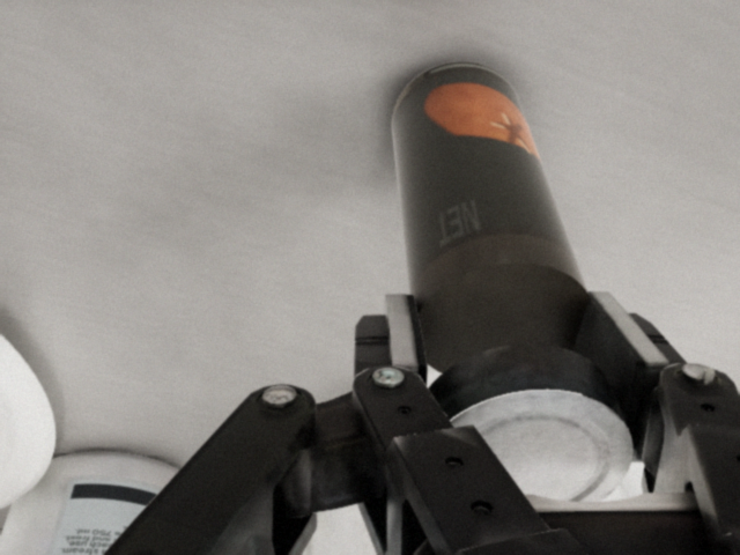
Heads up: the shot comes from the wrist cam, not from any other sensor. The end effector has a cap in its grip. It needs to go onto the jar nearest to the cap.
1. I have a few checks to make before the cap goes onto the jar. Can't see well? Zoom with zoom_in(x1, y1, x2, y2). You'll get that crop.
zoom_in(340, 180, 710, 550)
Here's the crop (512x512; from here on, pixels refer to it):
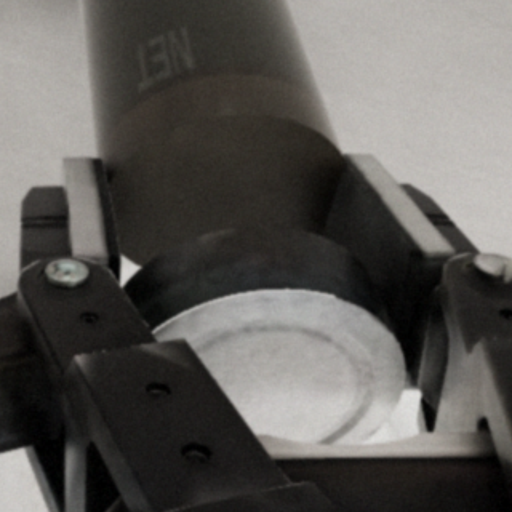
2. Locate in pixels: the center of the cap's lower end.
(240, 327)
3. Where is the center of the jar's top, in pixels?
(225, 205)
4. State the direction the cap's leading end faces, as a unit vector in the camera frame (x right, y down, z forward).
[-0.04, -0.60, 0.80]
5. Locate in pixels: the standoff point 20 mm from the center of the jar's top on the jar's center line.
(247, 306)
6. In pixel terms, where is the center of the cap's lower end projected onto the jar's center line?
(250, 318)
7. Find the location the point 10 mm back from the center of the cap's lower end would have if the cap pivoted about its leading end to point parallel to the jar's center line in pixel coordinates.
(252, 386)
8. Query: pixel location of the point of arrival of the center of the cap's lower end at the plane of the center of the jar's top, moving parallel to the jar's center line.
(215, 214)
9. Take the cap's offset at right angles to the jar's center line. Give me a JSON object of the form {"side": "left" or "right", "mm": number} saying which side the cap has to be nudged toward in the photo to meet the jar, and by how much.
{"side": "right", "mm": 1.8}
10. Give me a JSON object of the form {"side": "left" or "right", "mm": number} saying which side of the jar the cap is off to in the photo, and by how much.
{"side": "left", "mm": 1.8}
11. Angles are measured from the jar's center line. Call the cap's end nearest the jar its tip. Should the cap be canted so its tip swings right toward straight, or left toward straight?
Right
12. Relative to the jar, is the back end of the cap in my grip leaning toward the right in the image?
Yes
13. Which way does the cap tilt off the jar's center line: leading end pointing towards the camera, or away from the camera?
Away
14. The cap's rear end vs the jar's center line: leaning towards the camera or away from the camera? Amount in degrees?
7° towards
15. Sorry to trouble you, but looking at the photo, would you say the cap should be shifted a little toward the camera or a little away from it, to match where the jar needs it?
toward
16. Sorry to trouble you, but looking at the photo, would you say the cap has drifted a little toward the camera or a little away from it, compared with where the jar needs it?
away
